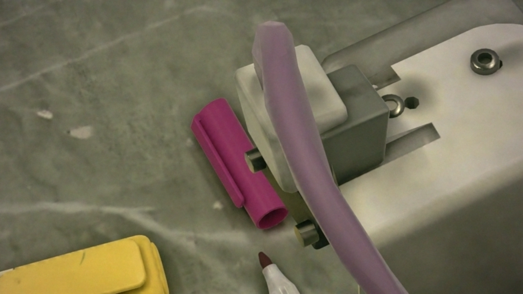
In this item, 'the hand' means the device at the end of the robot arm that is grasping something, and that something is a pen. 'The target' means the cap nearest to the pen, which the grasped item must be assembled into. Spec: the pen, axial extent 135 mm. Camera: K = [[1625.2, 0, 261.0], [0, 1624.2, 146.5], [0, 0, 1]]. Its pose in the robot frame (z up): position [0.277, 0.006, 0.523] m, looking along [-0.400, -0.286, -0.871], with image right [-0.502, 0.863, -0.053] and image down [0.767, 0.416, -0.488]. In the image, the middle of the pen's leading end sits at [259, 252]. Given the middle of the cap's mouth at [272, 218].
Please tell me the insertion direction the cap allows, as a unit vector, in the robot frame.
[-0.54, -0.84, 0.00]
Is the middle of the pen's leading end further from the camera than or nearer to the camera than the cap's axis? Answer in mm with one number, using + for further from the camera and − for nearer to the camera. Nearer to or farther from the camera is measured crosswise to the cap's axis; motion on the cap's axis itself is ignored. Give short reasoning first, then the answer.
Leading end at [259, 252], cap at [272, 218]
Gap along the axis ≈ 8.1 mm
Pushed straight in, it lands at [246, 229]
Its miss has a component of 3.0 px nearer to the camera
Scale that way ≈ 1.45 px/mm
Offset = 3.0 / 1.45 = 2.1 mm
Answer: -2.1
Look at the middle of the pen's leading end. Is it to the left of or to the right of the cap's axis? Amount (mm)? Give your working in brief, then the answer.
Leading end at [259, 252], cap at [272, 218]
Gap along the axis ≈ 8.1 mm
Pushed straight in, it lands at [246, 229]
Its miss has a component of 28.3 px to the left
Scale that way ≈ 3.48 px/mm
Offset = 28.3 / 3.48 = 8.1 mm
Answer: left, 8.1 mm
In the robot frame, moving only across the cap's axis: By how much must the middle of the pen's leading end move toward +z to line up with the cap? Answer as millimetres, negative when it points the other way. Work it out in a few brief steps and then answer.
Move to the right ≈ 8.1 mm, along [-0.83, 0.53, 0.18]
Move further from the camera ≈ 2.1 mm, along [-0.15, 0.09, -0.98]
z: 8.1 × 0.18 + 2.1 × -0.98 = -0.6 mm
Answer: -0.6
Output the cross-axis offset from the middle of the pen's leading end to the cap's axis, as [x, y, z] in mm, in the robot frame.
[-7.1, 4.5, -0.6]
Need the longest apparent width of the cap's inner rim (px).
32 px
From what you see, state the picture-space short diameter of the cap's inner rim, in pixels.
13 px
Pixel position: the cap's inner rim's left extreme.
[258, 226]
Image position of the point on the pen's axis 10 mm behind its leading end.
[276, 280]
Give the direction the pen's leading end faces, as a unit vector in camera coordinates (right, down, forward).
[-0.46, -0.77, 0.44]
